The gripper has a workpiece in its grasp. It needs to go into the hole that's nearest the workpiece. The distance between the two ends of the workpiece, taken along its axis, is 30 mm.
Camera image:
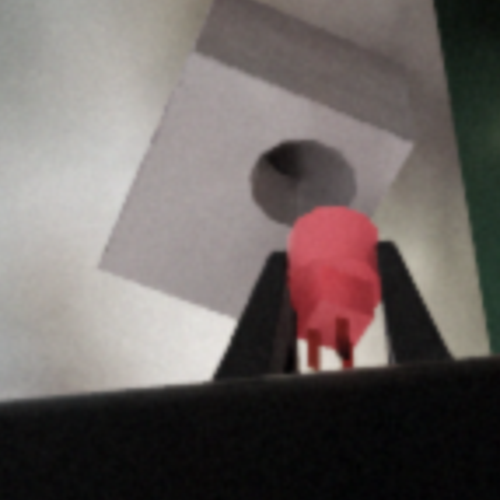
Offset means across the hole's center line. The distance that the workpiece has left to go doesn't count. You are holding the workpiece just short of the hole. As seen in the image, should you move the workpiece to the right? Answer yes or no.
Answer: No
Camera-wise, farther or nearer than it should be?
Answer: Farther
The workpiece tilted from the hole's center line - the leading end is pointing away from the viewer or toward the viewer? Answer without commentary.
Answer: toward
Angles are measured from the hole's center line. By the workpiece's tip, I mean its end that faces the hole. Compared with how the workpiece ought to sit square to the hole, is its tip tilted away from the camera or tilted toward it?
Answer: Toward it
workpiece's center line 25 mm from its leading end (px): (336, 345)
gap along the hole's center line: 12.4 mm
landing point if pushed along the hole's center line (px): (335, 199)
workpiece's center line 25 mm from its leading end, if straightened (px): (331, 337)
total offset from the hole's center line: 7.3 mm
